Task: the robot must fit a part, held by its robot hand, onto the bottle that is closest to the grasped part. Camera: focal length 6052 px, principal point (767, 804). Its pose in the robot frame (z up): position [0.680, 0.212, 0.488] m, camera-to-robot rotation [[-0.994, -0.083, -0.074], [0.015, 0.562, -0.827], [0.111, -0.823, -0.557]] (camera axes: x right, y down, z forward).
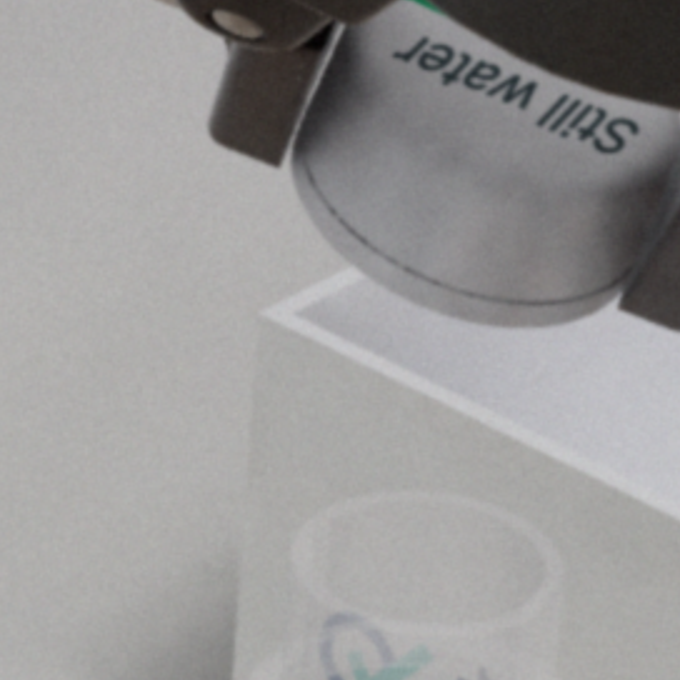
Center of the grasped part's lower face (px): (464, 205)
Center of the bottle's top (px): (427, 560)
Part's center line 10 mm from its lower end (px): (498, 122)
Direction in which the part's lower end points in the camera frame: [-0.34, 0.68, 0.65]
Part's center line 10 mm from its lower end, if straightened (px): (473, 107)
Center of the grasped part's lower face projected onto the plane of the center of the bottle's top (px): (432, 536)

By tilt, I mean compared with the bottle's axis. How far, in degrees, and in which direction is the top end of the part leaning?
13° to the right

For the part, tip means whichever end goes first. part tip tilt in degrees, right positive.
-13

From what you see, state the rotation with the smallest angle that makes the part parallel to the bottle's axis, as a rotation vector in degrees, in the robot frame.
[9, 13, 0]

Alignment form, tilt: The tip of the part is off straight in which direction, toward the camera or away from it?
The tip is off straight by 9° away from the camera.

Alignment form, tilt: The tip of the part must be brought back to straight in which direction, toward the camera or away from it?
The tip must be brought back 9° toward the camera.

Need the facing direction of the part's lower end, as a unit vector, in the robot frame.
[0.23, -0.16, -0.96]

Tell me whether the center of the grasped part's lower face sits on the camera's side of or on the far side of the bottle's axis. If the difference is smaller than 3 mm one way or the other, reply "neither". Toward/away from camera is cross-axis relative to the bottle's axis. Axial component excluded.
Far side

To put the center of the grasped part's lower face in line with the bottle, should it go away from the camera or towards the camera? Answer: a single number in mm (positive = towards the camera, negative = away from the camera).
4.4

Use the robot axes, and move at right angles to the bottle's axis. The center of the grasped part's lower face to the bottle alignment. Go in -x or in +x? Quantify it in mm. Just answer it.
0.3 mm +x

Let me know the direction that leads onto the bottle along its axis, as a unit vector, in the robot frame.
[0.00, 0.00, -1.00]
